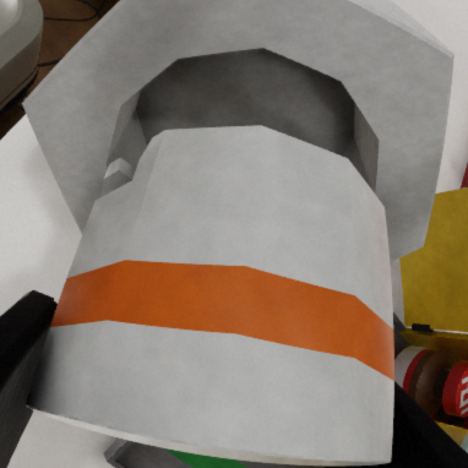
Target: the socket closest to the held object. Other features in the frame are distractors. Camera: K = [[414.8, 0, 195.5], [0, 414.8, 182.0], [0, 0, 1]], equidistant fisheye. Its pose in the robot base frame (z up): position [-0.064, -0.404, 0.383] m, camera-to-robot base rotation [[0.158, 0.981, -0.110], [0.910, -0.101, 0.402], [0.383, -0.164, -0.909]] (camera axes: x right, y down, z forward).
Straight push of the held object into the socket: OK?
No. Tilt the held object's back end 3° right and 13° towards the camera, pivoting on its leading end. Shift the held object 5.3 mm towards the camera. Then guide it straight in.
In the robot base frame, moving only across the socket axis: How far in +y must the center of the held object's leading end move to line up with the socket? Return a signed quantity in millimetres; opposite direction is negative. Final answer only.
-1.1
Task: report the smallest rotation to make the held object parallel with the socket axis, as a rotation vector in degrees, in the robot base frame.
[-5, -12, -4]
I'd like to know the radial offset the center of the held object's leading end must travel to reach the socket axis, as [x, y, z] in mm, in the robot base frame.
[-3.8, -1.1, 3.6]
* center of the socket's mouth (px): [242, 182]
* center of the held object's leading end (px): [239, 228]
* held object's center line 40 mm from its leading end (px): [211, 409]
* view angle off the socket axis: 38°
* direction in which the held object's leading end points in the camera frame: [0.17, -0.77, 0.61]
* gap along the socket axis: 10.0 mm
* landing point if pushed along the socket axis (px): [241, 199]
